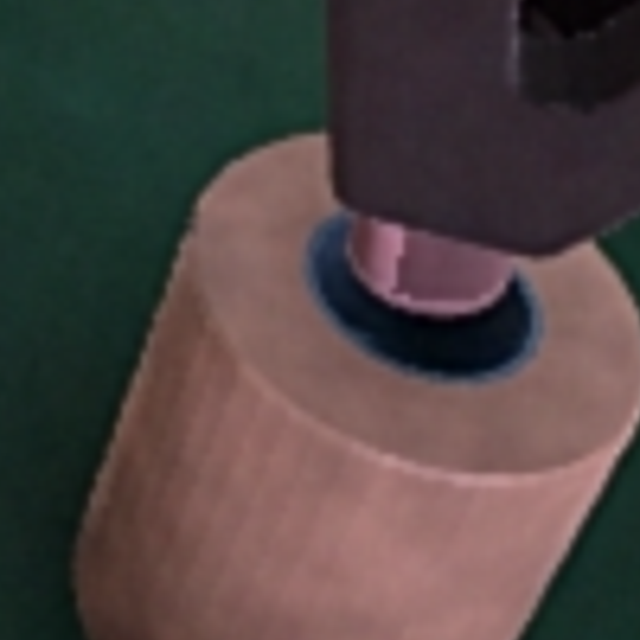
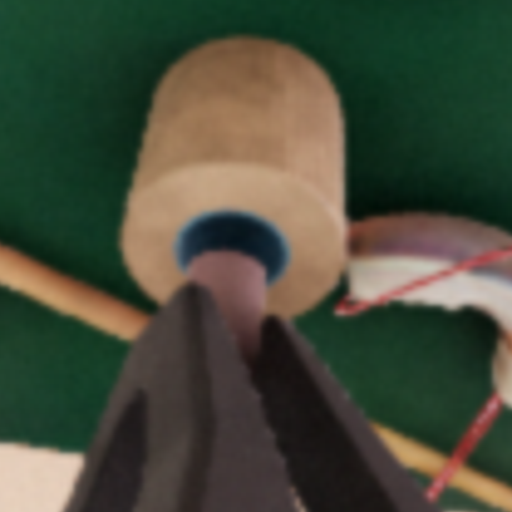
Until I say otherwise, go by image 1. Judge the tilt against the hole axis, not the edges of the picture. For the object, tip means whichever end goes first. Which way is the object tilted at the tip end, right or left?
Right

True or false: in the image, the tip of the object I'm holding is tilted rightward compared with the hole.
True

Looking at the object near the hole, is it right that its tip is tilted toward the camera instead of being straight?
No
